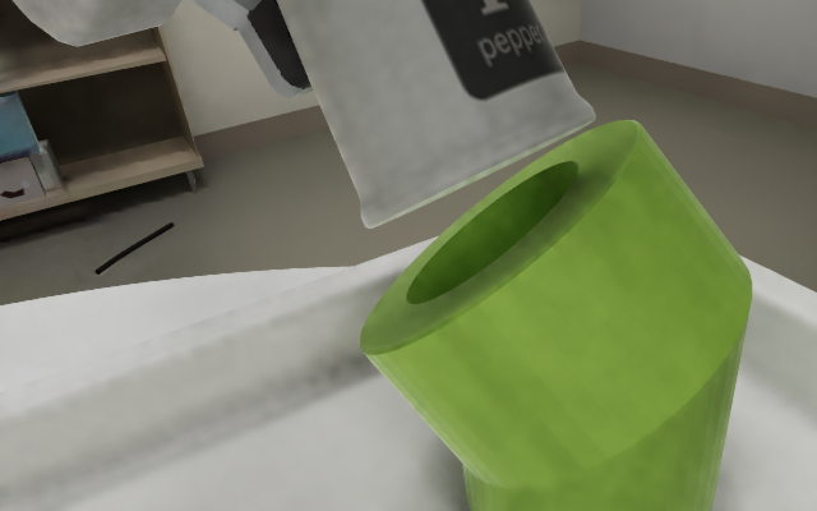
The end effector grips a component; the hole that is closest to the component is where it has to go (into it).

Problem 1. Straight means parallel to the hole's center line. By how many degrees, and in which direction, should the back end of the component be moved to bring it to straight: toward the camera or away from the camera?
9°, toward the camera

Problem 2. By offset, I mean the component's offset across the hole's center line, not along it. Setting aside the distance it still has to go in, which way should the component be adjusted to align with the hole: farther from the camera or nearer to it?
Farther

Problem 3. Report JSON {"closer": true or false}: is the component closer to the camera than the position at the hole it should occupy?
{"closer": true}

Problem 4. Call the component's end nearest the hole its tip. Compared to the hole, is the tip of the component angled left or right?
Left.

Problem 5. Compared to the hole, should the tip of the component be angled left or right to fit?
Right.

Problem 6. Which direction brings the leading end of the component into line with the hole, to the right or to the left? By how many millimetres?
left, 5.4 mm

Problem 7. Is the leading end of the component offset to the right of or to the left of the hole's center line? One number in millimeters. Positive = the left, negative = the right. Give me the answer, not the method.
-5.4
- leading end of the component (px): [479, 176]
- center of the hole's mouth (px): [488, 231]
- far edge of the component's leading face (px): [475, 181]
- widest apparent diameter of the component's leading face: 255 px
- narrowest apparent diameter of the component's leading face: 6 px
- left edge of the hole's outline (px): [406, 297]
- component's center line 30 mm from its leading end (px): [409, 27]
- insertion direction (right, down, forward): [0.64, 0.75, 0.16]
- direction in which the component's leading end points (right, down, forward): [0.43, 0.90, 0.04]
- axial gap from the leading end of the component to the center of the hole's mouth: 13.1 mm
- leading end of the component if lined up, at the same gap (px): [450, 184]
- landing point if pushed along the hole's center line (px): [523, 230]
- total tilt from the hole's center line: 17 degrees
